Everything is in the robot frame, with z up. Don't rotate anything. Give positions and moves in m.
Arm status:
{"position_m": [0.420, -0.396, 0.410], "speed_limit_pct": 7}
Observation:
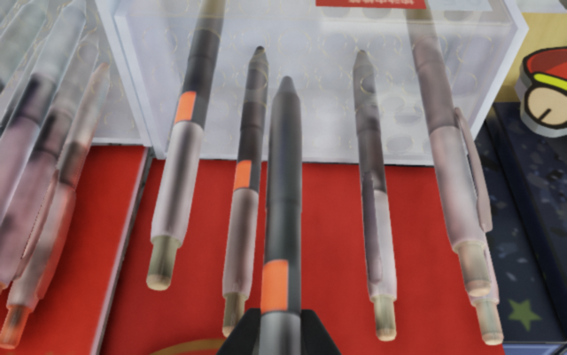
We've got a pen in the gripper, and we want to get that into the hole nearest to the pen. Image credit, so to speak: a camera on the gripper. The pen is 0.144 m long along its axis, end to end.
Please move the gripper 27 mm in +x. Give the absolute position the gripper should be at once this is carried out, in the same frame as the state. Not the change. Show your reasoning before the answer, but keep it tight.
Now at [0.420, -0.396, 0.410]
Move by [0.027, 0.000, 0.000]
x: 0.420 + 0.027 = 0.447
y: -0.396 + 0.000 = -0.396
z: 0.410 + 0.000 = 0.410
=> [0.447, -0.396, 0.410]
